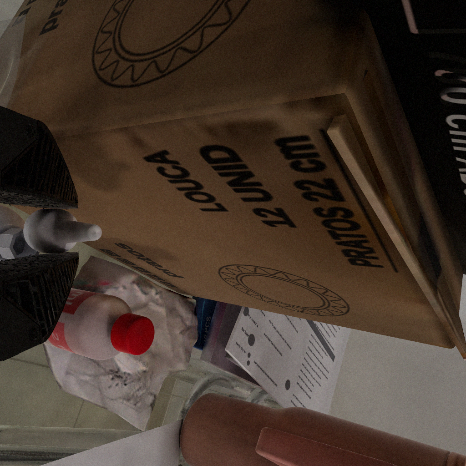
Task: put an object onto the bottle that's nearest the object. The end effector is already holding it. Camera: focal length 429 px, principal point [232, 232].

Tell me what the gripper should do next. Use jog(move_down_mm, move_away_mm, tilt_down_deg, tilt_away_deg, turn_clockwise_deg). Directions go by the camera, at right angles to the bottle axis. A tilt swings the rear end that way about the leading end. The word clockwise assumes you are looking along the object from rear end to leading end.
jog(7.2, -4.7, 0, 6, 0)
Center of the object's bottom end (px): [44, 230]
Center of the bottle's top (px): [26, 245]
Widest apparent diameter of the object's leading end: 44 px
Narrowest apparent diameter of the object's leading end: 43 px
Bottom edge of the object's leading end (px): [42, 252]
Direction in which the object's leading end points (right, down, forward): [-0.75, -0.02, 0.66]
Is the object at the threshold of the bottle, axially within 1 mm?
No
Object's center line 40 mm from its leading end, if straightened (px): [102, 233]
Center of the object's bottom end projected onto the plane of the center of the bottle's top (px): [37, 230]
